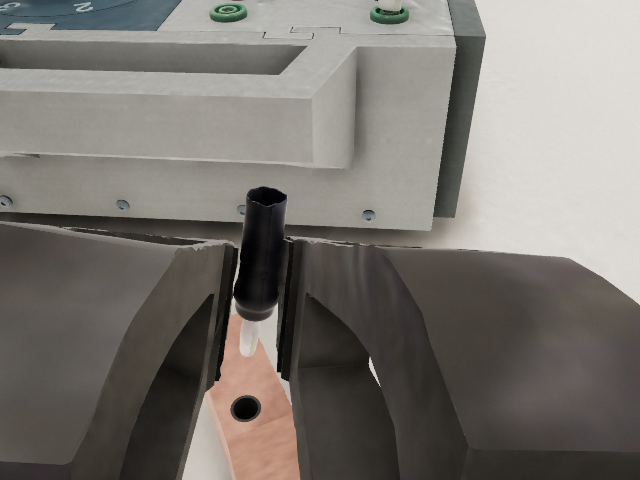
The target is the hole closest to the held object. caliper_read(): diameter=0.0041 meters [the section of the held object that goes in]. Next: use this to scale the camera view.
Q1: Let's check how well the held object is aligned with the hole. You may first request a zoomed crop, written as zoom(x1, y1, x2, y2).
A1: zoom(130, 260, 350, 480)
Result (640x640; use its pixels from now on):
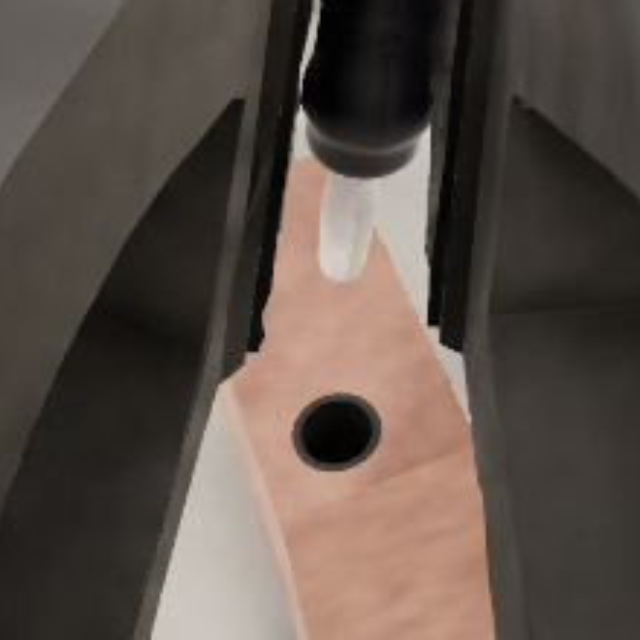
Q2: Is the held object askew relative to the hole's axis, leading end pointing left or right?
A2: Left
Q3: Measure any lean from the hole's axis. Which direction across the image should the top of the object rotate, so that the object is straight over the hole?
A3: Left
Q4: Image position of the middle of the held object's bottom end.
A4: (341,269)
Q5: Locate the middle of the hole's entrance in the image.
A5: (336,431)
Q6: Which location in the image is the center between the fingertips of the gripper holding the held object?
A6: (372,14)
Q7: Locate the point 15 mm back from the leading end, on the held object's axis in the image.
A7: (355,135)
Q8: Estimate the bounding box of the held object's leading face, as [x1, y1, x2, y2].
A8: [317, 250, 364, 287]
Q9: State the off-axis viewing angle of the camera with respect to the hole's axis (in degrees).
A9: 34
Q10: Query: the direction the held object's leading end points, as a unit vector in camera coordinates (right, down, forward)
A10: [-0.15, 0.76, 0.64]
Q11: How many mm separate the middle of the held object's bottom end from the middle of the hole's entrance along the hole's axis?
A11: 21.3 mm
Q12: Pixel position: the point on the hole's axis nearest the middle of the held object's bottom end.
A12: (308,273)
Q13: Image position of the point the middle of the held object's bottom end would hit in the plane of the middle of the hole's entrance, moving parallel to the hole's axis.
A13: (366,427)
